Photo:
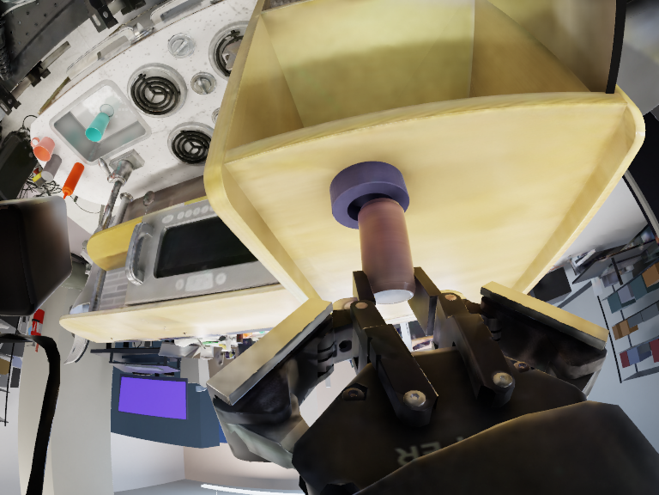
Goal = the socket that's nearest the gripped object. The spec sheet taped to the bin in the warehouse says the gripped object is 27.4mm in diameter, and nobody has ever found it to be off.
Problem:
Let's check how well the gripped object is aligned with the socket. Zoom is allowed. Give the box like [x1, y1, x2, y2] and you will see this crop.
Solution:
[310, 140, 460, 290]
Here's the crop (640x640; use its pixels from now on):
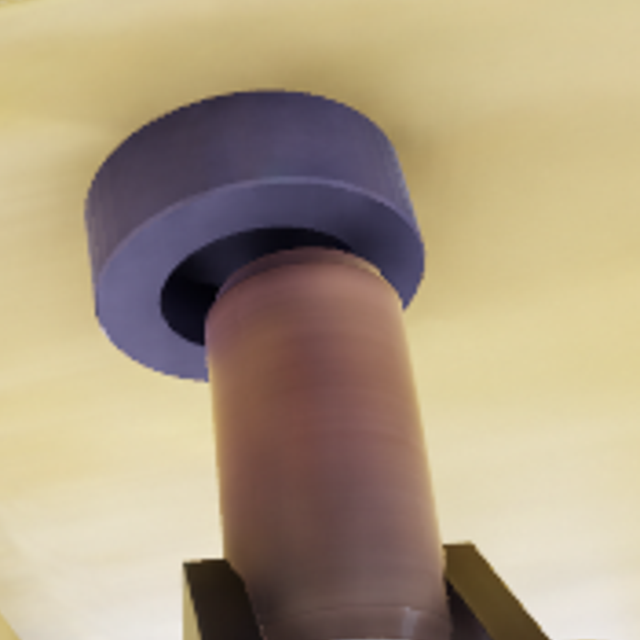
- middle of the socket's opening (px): (262, 292)
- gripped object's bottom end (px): (301, 299)
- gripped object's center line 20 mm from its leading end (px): (317, 425)
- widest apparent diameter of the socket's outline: 206 px
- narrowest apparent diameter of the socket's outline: 120 px
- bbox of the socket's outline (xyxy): [160, 226, 364, 351]
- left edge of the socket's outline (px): (161, 313)
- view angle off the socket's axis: 54.7°
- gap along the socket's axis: 0.10 cm
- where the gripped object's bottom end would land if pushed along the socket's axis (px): (299, 294)
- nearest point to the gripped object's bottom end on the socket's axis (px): (263, 298)
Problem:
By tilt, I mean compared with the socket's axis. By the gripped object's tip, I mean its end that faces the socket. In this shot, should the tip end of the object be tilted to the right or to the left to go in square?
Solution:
It should be tilted to the left.
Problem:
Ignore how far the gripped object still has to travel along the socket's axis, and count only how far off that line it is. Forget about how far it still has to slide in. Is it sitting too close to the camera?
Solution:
No
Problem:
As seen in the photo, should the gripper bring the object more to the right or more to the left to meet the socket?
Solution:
It should bring it more to the left.
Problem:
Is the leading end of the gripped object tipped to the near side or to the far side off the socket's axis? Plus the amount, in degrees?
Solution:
near side, 0.1°
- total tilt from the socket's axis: 3.7°
